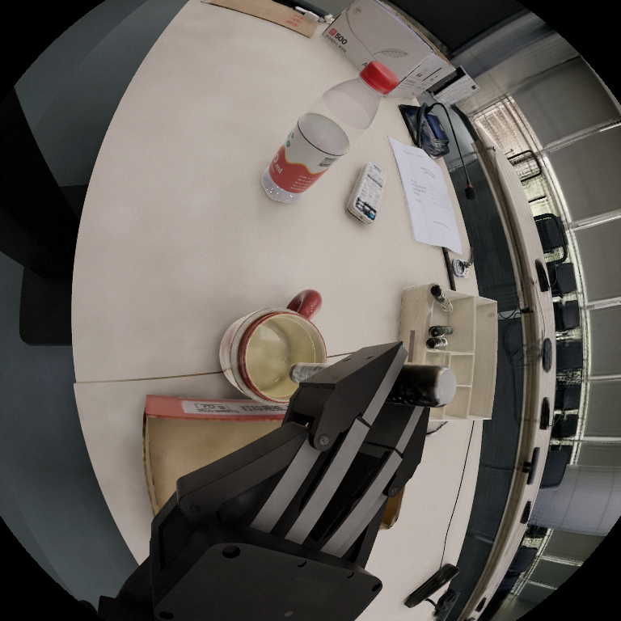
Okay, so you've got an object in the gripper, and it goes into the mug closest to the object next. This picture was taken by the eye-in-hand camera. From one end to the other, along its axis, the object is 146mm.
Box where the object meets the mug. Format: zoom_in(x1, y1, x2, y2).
zoom_in(180, 300, 360, 480)
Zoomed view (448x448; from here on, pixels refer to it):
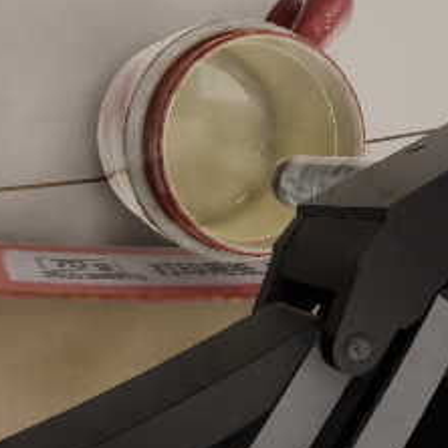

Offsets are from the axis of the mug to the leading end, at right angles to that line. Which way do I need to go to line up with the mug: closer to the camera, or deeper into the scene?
Closer to the camera.

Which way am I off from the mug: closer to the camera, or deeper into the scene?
Deeper into the scene.

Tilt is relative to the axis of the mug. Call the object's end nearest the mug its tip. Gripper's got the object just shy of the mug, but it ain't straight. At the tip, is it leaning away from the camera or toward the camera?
Away

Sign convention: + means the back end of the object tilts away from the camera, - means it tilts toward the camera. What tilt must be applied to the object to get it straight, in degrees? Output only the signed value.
+3

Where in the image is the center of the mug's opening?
[269, 144]

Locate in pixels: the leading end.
[286, 180]

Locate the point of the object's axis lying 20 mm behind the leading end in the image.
[311, 184]

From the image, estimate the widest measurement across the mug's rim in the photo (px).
213 px

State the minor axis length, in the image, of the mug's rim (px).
195 px

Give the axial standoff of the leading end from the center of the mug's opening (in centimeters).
0.25 cm

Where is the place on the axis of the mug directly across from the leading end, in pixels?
[272, 145]
